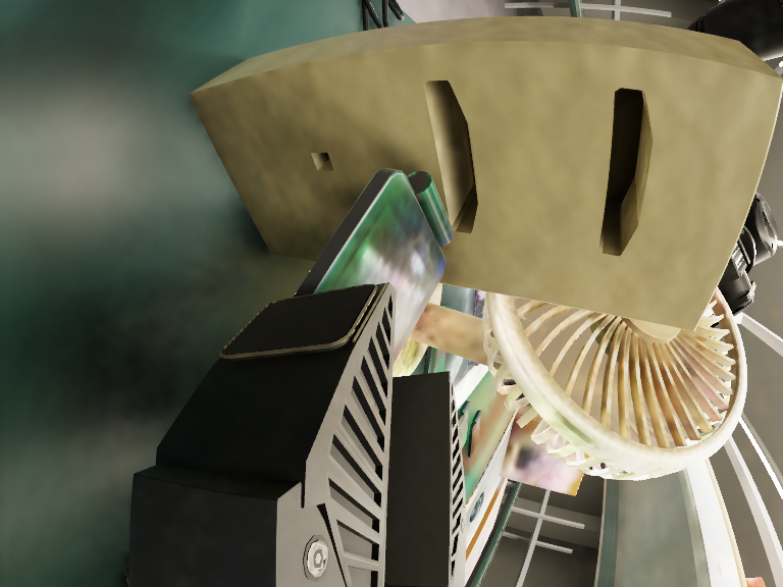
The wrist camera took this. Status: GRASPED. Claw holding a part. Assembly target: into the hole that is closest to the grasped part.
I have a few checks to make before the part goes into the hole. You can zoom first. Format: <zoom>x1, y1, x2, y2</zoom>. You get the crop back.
<zoom>300, 0, 610, 310</zoom>
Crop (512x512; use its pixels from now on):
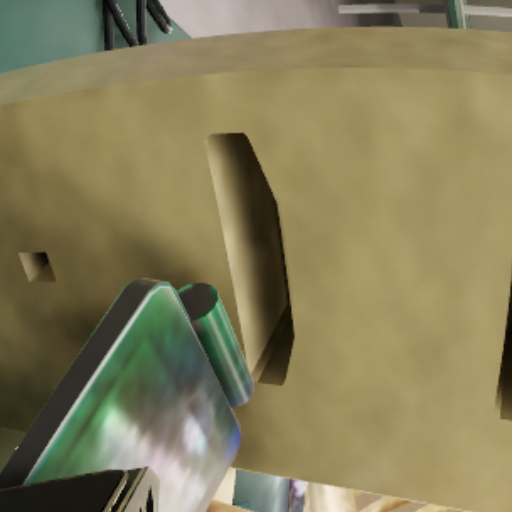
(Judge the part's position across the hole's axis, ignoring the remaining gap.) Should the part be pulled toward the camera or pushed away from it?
pulled
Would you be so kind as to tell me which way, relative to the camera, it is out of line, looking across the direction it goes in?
Away from the camera
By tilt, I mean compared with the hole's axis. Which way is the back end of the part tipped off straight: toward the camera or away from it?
The back end is tipped away from the camera.
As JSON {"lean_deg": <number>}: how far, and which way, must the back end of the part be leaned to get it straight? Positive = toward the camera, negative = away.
{"lean_deg": 18.4}
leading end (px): (225, 331)
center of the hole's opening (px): (258, 272)
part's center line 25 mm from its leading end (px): (159, 442)
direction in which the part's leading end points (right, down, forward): [0.49, -0.84, 0.25]
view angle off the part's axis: 60.6 degrees
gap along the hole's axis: 3.8 mm
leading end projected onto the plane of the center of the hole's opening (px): (232, 319)
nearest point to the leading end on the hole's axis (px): (251, 283)
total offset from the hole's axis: 12.7 mm
